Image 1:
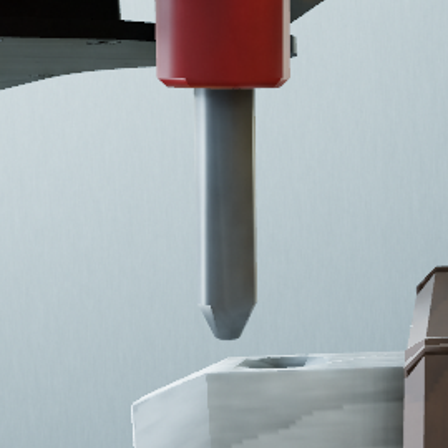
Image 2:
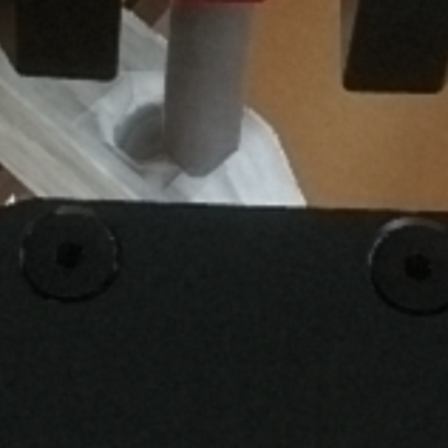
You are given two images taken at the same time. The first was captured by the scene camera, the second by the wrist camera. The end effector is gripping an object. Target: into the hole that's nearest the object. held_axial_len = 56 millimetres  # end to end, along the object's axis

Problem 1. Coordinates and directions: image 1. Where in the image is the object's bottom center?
(228, 339)

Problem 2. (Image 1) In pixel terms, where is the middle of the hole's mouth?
(283, 362)

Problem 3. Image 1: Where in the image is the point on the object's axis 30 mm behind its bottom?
(223, 54)

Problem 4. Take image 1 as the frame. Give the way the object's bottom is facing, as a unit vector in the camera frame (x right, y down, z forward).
[-0.01, 0.98, 0.19]

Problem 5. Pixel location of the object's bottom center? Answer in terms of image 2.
(197, 166)

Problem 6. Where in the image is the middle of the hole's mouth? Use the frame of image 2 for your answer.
(156, 121)

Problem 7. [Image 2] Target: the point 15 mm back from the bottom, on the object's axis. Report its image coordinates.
(208, 46)

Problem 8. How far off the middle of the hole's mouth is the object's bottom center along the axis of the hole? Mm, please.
2 mm

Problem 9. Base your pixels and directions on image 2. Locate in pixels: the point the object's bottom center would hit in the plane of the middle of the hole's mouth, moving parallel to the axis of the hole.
(195, 183)

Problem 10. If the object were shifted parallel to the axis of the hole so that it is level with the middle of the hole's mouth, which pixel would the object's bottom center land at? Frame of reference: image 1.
(229, 362)

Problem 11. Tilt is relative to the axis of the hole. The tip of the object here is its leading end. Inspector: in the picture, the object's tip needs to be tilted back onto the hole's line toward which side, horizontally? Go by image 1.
Right

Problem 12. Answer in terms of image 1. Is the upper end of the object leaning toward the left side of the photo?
No

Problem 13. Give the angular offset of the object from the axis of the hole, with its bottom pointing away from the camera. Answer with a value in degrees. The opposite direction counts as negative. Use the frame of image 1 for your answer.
4

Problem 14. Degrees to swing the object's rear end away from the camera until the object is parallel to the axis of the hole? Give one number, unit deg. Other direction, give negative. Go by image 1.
4

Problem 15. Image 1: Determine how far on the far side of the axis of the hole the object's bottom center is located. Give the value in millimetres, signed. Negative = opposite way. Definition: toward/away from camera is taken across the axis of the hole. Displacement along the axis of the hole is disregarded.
3

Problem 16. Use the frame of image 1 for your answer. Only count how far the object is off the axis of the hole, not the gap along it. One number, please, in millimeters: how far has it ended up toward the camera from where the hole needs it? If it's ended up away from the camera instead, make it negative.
-3 mm

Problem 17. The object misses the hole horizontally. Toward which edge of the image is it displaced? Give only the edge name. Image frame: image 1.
left

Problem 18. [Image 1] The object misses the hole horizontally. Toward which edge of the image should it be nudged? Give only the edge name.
right

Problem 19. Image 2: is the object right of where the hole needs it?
yes
